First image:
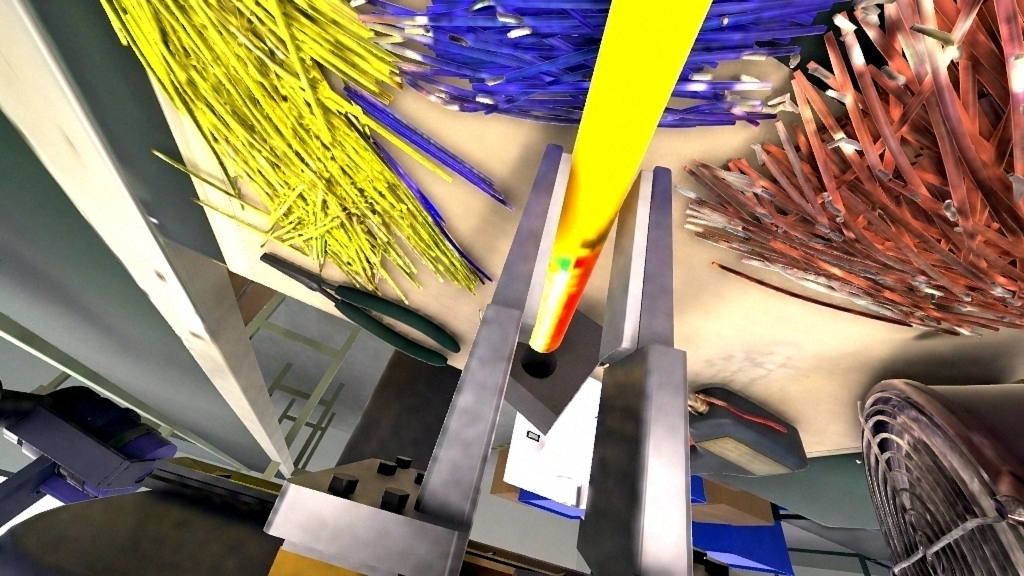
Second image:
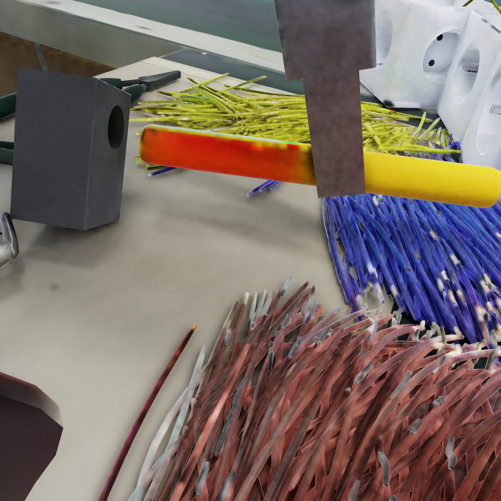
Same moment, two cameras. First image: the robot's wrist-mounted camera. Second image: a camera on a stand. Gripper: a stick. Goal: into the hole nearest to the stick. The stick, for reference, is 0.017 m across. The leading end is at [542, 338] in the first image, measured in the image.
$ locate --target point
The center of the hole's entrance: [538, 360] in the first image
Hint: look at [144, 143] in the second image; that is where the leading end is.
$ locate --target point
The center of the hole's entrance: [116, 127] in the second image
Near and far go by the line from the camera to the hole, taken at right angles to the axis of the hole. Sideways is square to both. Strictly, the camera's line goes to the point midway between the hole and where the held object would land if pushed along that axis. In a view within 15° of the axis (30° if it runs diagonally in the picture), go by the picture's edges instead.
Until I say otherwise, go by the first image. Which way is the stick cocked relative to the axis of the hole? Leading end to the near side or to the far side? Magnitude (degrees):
Far side, 1 degree
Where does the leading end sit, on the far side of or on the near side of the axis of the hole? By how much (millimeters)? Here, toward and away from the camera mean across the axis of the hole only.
Far side, 5.7 mm
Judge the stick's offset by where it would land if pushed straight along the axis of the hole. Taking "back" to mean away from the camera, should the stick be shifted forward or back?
forward
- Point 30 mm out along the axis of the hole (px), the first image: [550, 329]
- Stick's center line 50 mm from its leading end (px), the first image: [566, 271]
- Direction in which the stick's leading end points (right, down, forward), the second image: [-0.99, -0.14, 0.07]
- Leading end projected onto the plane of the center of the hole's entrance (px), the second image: [118, 139]
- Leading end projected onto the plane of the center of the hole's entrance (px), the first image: [538, 350]
